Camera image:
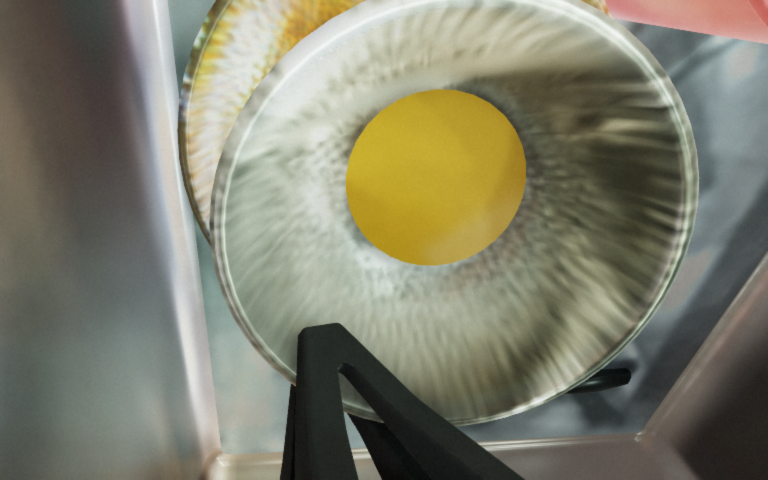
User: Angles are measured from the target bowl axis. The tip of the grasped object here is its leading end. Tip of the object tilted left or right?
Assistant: Right
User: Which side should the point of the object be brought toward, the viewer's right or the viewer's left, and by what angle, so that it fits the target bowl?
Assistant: The viewer's left, 6°
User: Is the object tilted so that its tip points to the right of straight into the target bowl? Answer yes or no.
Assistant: yes
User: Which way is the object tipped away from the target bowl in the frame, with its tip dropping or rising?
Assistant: dropping
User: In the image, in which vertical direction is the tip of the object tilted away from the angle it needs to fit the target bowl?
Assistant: Down
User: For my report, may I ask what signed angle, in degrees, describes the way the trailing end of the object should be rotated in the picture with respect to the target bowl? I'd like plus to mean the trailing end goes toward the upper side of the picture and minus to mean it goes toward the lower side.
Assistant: -4°
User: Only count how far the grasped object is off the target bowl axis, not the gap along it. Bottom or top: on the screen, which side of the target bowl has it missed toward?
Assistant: bottom
